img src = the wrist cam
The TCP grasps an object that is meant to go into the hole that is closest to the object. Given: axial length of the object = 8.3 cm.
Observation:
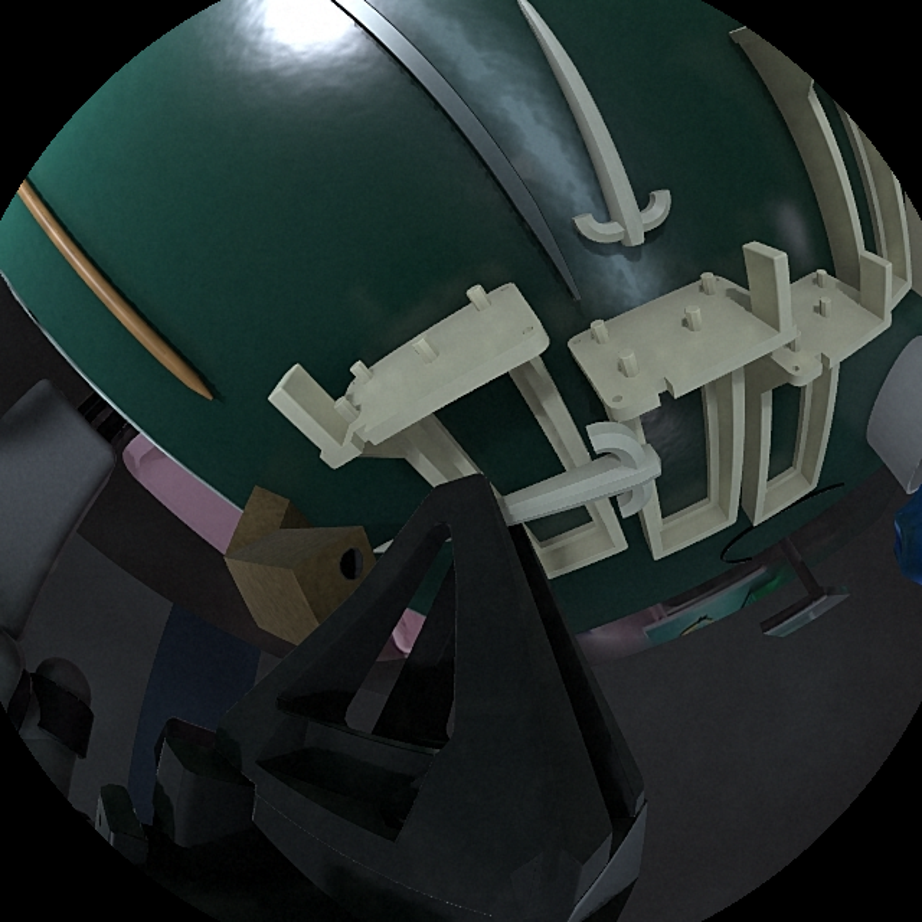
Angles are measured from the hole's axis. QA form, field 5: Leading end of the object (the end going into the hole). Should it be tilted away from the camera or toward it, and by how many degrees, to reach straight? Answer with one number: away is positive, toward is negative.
6°
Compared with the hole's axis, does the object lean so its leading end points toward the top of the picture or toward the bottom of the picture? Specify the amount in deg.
13° down
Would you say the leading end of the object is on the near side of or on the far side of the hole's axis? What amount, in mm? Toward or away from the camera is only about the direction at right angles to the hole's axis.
6 mm to the far side
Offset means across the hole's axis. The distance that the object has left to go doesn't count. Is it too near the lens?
No
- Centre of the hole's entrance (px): (351, 563)
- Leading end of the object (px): (374, 550)
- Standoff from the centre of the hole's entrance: 3 mm
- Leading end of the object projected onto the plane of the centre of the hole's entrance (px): (367, 550)
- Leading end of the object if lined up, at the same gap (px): (359, 564)
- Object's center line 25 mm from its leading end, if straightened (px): (438, 551)
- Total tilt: 14°
